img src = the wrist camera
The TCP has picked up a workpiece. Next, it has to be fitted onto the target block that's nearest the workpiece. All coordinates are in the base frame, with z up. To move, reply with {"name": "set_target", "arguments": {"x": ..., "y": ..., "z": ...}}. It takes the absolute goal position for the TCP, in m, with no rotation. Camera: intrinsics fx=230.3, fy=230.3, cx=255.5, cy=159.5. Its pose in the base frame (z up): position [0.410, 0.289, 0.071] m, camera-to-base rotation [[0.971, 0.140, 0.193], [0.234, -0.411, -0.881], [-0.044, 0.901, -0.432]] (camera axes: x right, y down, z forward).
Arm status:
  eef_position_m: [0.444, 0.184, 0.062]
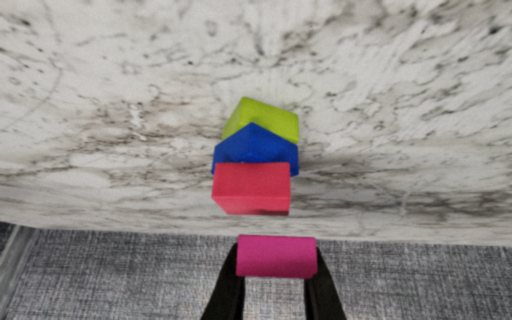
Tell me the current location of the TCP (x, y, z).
[0.444, 0.184, 0.062]
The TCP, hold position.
{"name": "set_target", "arguments": {"x": 0.444, "y": 0.184, "z": 0.062}}
